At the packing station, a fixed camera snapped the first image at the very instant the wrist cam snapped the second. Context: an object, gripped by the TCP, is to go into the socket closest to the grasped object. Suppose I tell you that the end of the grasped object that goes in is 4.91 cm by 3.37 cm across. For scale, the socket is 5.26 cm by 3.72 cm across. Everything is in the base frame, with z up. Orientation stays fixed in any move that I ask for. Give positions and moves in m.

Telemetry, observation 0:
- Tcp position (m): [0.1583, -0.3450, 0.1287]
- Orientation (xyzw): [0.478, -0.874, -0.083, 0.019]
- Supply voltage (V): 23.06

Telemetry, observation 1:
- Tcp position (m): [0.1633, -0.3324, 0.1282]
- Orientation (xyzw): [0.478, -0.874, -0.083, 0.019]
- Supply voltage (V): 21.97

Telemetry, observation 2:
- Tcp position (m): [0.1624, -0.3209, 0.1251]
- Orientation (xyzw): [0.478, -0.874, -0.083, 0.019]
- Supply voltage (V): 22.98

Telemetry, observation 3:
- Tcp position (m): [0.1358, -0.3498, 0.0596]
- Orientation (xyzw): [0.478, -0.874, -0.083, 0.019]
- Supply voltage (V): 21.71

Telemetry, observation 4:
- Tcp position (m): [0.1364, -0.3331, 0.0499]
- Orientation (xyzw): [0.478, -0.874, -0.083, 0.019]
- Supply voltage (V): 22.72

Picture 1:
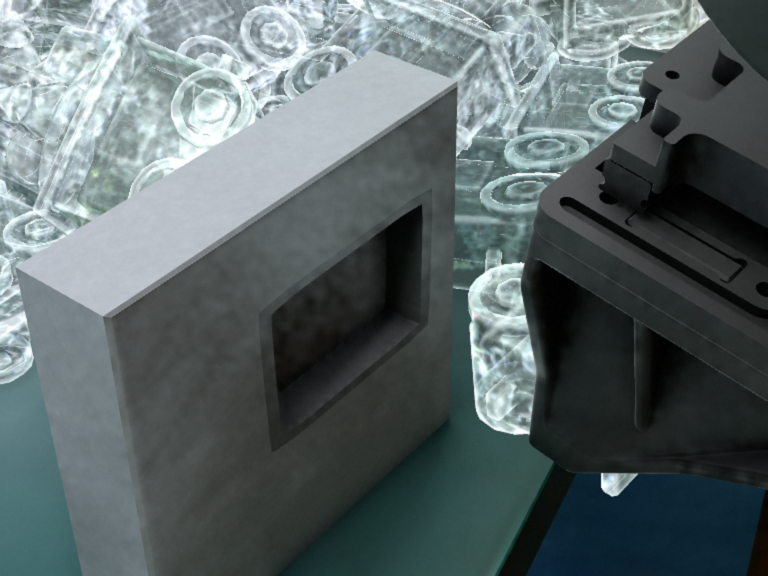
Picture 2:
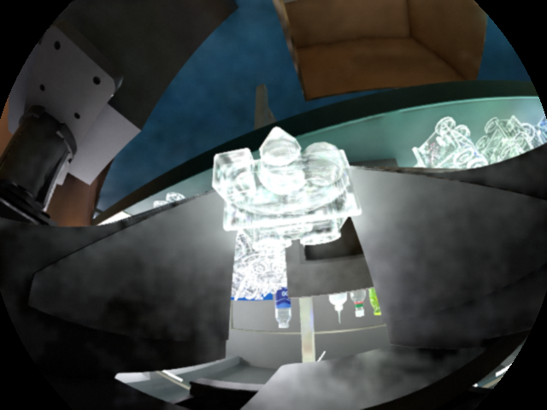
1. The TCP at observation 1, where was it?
[0.1633, -0.3324, 0.1282]

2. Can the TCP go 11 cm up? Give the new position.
[0.1364, -0.3331, 0.1599]
